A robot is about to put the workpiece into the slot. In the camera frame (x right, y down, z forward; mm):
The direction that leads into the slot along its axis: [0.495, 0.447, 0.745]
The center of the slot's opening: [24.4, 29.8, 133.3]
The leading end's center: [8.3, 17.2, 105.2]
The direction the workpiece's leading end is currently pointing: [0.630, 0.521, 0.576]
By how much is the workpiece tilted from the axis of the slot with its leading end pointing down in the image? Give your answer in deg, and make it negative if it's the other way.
8.6
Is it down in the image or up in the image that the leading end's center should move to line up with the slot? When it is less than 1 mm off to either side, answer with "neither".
Up
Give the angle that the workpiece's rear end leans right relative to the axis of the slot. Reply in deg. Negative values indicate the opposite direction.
-9.8
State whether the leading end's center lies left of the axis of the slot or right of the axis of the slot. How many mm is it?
1 mm right
